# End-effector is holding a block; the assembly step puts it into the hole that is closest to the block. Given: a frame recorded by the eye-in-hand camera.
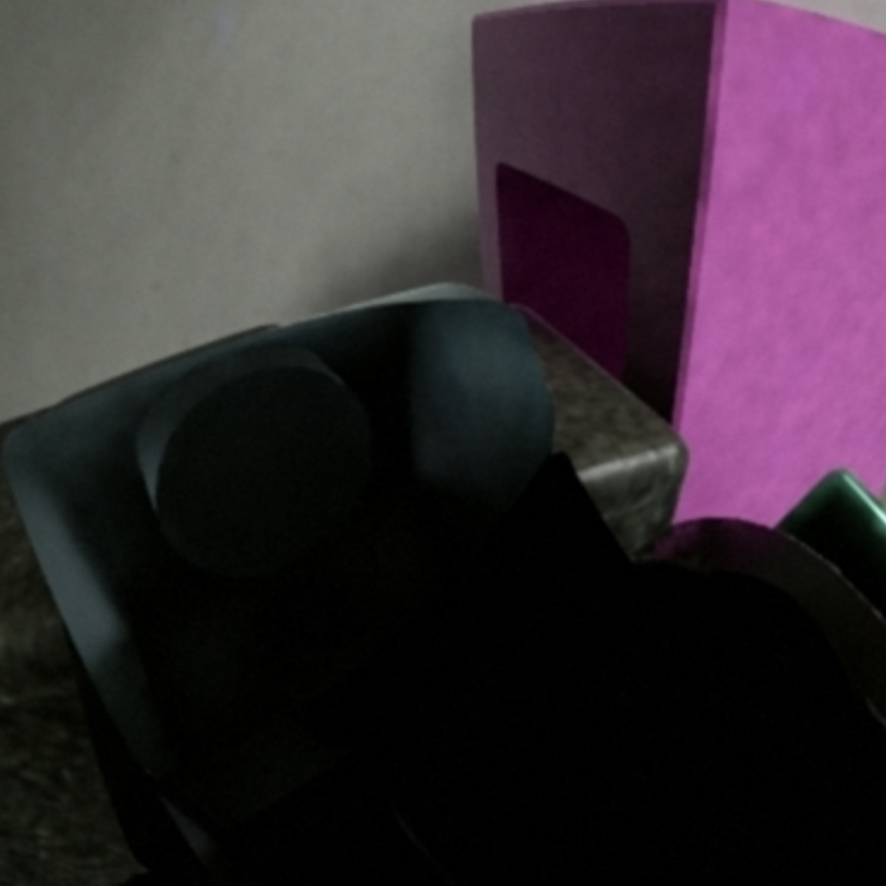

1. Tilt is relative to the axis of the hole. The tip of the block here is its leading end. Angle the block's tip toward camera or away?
toward
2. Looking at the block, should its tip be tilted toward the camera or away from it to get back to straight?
toward
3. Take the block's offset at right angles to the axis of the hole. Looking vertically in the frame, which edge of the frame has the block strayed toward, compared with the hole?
The bottom edge
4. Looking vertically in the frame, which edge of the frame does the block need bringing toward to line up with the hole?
The top edge
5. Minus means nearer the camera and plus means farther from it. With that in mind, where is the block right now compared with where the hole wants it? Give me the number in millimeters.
-2.8 mm
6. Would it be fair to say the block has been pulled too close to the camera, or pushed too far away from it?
pulled
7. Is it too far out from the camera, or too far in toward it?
Too far in toward the camera, 2.8 mm.
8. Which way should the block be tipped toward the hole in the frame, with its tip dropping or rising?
rising
